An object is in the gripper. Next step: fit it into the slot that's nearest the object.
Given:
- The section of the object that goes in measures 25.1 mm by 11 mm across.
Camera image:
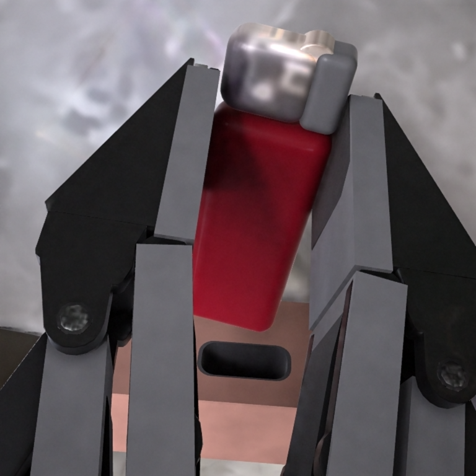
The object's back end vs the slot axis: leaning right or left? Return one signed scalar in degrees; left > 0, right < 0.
-8

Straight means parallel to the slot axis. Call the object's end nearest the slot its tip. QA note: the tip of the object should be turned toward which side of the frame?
Right

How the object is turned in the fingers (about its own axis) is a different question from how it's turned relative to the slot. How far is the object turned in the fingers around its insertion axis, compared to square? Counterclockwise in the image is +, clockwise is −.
-8°

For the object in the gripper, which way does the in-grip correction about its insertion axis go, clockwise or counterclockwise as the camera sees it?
counterclockwise

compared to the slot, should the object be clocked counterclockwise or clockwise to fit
counterclockwise

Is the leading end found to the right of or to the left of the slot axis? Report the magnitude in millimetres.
5.8 mm left

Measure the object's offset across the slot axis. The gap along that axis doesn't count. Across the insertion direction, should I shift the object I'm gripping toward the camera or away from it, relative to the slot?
I should shift it away from the camera.

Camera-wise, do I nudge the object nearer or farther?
farther

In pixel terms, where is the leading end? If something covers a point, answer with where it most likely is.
x=227, y=314

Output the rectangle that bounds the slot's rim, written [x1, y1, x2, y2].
[201, 342, 287, 379]

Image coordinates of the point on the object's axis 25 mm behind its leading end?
x=243, y=248

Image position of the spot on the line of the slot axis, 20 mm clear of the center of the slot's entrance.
x=248, y=317

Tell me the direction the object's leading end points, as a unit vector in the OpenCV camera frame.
[-0.17, 0.73, 0.66]

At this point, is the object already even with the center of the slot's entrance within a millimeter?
No

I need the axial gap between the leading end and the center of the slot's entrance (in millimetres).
22.5

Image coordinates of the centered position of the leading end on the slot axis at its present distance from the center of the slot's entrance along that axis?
x=248, y=311

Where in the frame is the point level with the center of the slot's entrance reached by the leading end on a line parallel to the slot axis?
x=225, y=363

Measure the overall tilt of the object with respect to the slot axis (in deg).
8
